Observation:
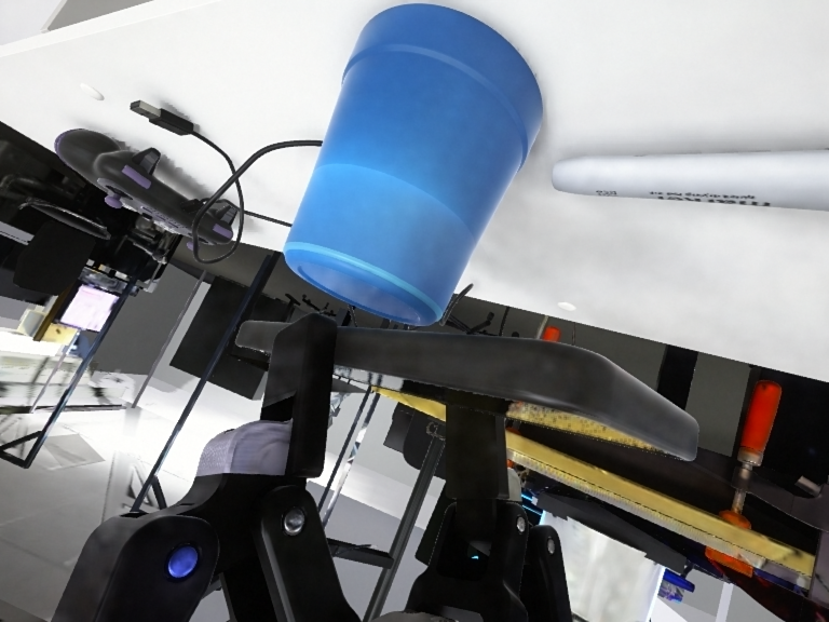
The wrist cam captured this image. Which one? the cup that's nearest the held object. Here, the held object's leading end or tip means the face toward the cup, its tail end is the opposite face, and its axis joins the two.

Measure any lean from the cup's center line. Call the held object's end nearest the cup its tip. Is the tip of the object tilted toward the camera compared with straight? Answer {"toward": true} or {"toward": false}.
{"toward": false}
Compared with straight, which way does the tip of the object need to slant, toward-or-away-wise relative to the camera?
Toward the camera
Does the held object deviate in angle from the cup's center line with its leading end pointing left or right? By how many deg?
7° left
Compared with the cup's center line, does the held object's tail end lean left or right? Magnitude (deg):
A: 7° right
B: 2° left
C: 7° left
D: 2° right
A
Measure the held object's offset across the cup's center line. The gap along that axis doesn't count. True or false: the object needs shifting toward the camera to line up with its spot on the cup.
False
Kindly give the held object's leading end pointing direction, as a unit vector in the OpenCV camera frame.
[0.26, -0.94, 0.23]
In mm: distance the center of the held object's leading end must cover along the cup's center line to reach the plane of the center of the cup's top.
13.2 mm
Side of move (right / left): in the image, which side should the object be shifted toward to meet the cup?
Left
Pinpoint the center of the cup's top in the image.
(359,296)
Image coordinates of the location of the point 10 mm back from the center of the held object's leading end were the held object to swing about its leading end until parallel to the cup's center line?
(406,388)
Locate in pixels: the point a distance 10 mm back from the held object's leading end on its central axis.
(410,390)
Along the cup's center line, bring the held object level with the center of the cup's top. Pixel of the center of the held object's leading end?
(434,319)
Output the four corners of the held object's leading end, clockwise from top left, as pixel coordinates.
(237,317), (588,337), (707,422), (371,364)
